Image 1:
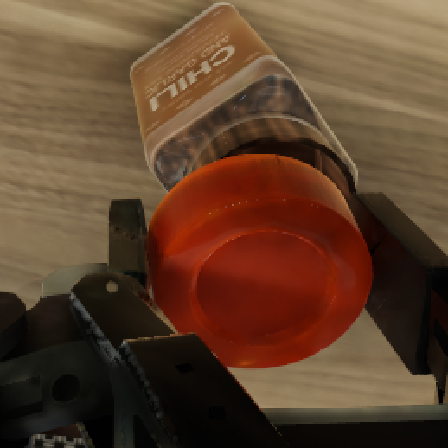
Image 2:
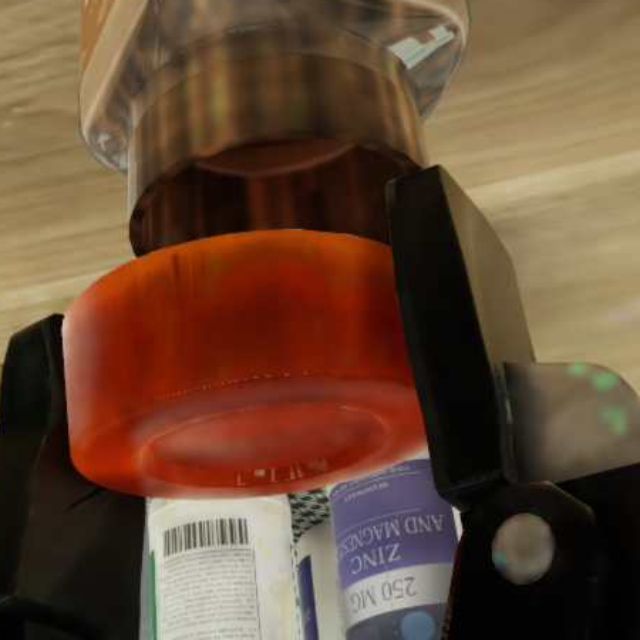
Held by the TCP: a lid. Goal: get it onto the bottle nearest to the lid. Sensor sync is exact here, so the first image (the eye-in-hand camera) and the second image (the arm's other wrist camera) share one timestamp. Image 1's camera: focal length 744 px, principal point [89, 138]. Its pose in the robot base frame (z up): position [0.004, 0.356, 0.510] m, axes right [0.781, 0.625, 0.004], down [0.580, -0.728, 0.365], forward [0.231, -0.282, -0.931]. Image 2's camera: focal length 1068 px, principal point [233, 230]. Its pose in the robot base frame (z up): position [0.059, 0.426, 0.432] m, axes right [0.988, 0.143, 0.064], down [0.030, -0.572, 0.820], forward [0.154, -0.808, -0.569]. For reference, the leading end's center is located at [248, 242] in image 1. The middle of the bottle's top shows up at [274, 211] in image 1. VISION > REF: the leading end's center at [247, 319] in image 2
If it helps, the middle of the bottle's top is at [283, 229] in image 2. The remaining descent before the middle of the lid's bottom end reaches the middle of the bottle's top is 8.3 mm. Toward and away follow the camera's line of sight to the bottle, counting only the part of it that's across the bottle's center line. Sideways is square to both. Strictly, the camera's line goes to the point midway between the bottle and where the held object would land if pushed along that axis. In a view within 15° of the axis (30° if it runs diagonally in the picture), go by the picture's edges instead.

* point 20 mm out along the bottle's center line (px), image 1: [298, 257]
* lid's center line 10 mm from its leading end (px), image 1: [256, 270]
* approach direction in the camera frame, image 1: [0.00, -0.36, 0.93]
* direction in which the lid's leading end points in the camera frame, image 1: [0.01, -0.46, 0.89]
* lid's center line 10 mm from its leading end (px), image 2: [257, 397]
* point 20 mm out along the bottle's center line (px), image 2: [300, 379]
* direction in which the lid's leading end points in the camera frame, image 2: [-0.10, -0.87, 0.48]
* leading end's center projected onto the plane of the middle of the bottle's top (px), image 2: [243, 261]
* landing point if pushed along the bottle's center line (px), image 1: [240, 224]
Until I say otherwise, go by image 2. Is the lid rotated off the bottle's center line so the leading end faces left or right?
left
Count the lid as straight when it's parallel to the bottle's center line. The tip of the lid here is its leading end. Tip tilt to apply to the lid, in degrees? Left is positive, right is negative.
-2°
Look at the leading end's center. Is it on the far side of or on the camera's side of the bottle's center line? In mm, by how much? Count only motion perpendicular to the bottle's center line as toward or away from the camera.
6.2 mm to the far side
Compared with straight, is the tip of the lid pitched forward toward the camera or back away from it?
The tip is pitched forward toward the camera.
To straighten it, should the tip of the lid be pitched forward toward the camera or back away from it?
The tip should be pitched back away from the camera.
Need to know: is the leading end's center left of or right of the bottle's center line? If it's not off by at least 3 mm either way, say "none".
left
